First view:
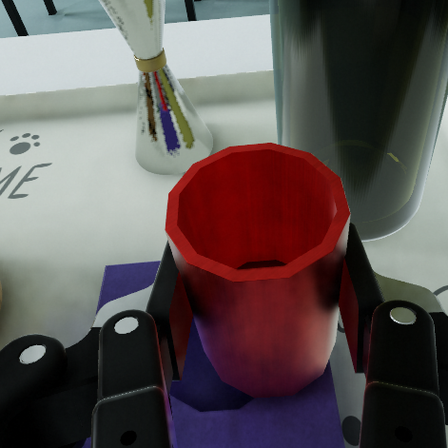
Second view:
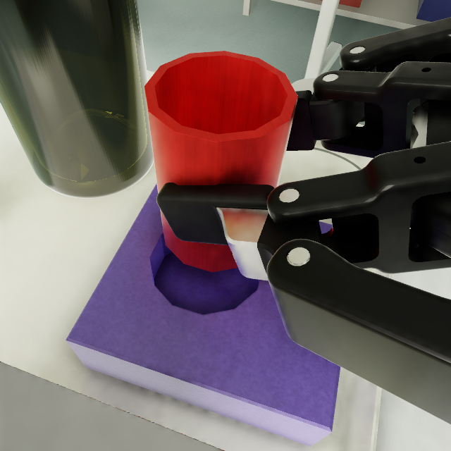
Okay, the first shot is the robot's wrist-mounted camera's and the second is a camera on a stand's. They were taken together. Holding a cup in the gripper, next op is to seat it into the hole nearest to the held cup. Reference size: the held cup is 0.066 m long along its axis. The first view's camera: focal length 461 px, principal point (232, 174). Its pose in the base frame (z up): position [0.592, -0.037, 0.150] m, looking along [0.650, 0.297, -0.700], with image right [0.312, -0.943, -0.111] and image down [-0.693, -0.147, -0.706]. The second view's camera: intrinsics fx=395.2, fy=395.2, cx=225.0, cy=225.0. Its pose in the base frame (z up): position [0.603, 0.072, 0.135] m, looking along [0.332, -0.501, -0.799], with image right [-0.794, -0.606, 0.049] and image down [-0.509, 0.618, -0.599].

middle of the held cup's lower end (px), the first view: (268, 330)
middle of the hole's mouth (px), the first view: (218, 341)
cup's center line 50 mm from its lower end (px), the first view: (259, 242)
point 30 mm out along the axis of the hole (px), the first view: (205, 295)
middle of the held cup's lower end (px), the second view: (215, 226)
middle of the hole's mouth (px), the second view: (207, 261)
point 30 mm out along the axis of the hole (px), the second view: (208, 214)
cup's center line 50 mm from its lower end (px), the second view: (219, 133)
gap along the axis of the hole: 0.6 mm
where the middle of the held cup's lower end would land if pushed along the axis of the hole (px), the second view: (215, 227)
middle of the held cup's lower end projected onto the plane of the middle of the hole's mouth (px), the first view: (268, 331)
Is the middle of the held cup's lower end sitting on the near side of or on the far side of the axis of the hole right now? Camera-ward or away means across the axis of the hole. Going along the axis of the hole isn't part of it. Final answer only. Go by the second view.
far side
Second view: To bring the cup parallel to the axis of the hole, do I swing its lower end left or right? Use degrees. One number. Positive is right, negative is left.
0
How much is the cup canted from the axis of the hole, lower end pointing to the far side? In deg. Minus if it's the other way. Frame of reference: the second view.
-1
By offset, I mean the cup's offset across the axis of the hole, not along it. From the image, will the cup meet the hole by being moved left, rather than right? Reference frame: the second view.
Yes
